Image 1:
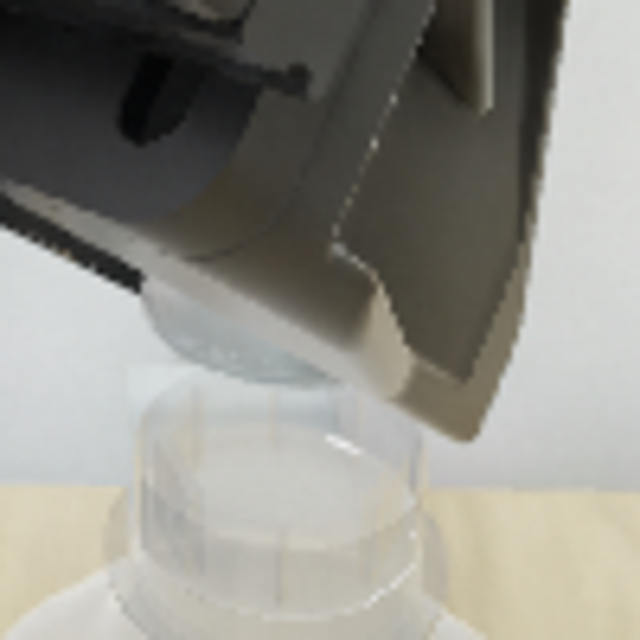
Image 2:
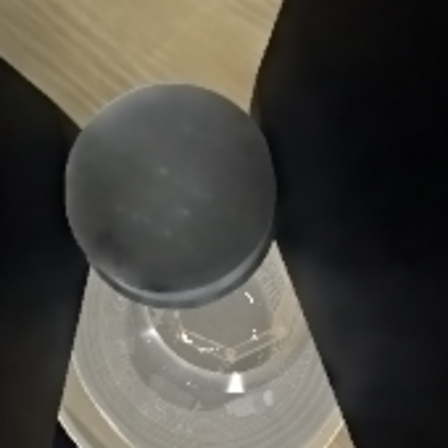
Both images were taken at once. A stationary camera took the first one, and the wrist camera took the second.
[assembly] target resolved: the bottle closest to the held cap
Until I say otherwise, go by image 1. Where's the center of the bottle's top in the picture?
(282, 442)
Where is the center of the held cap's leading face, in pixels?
(299, 301)
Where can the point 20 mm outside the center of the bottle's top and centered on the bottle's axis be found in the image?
(294, 243)
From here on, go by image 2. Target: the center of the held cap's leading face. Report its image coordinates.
(175, 200)
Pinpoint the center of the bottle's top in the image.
(229, 277)
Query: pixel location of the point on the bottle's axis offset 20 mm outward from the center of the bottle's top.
(241, 258)
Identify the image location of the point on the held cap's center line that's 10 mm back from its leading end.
(169, 182)
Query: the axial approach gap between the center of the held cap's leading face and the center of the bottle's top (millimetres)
7
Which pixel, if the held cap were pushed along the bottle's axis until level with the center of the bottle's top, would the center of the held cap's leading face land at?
(176, 210)
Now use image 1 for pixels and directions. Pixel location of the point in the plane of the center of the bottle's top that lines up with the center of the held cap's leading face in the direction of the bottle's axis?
(295, 360)
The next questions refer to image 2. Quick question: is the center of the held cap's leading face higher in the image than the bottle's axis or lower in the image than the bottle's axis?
higher
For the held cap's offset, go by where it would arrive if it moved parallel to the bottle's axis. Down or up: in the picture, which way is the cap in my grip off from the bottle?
up
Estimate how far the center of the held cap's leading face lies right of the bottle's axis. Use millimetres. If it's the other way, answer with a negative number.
-8
